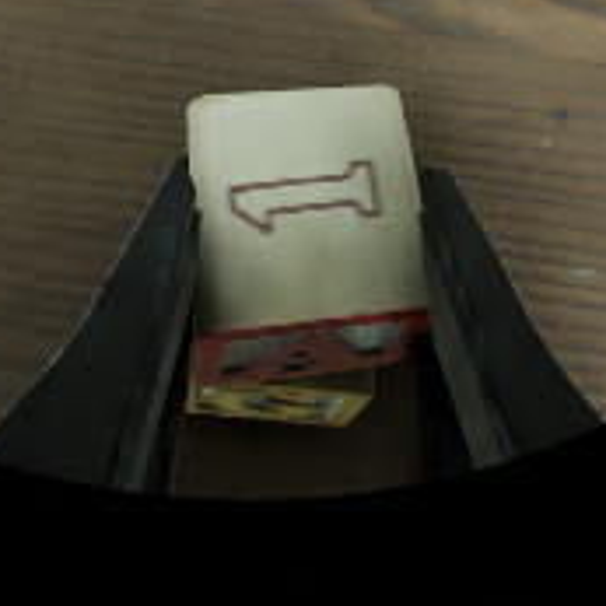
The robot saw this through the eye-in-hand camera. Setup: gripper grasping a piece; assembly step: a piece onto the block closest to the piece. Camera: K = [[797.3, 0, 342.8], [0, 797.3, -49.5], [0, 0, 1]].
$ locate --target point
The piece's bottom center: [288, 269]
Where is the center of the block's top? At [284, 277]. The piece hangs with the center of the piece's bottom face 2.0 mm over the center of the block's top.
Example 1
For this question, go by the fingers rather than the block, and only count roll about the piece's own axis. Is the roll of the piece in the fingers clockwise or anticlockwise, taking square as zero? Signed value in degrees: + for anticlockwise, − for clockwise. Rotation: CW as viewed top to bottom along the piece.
+9

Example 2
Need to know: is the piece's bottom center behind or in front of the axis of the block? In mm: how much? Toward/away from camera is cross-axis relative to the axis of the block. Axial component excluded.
0.7 mm behind

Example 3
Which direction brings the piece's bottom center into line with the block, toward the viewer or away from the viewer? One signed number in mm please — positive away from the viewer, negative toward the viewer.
-0.7

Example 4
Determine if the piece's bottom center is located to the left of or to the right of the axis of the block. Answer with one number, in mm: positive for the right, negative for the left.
+0.2

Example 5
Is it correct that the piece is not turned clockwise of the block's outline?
Yes

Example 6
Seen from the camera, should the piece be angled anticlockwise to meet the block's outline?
No

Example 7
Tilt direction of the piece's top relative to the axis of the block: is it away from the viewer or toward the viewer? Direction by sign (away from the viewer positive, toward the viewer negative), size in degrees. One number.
+1
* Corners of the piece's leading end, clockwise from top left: [191, 183], [363, 169], [396, 363], [197, 390]
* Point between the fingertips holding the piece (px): [310, 186]
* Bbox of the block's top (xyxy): [172, 172, 379, 397]
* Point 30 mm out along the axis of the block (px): [304, 206]
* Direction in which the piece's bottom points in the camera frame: [-0.15, 0.62, 0.77]
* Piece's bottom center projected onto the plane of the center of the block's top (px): [287, 273]
